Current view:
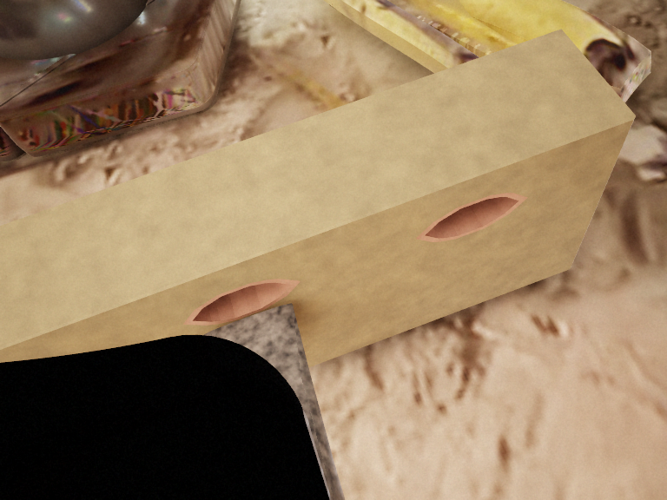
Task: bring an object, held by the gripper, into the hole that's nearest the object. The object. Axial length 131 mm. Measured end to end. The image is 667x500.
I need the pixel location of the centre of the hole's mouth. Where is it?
(242, 302)

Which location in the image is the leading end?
(247, 318)

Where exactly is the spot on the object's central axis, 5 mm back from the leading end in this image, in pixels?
(252, 335)

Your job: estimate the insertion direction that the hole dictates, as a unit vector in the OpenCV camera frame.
[-0.32, -0.79, 0.52]

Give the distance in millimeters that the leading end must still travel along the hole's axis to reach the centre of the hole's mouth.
1.8 mm

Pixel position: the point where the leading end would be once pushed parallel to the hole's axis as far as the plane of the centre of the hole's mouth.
(245, 312)

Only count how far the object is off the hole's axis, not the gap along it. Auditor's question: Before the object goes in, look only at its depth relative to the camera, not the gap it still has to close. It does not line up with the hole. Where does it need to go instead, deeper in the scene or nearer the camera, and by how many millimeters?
Nearer the camera, 5.7 mm

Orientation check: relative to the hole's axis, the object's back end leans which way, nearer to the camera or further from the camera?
Nearer

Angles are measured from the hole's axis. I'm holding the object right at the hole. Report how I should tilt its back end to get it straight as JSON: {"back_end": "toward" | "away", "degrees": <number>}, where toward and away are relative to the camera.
{"back_end": "away", "degrees": 2}
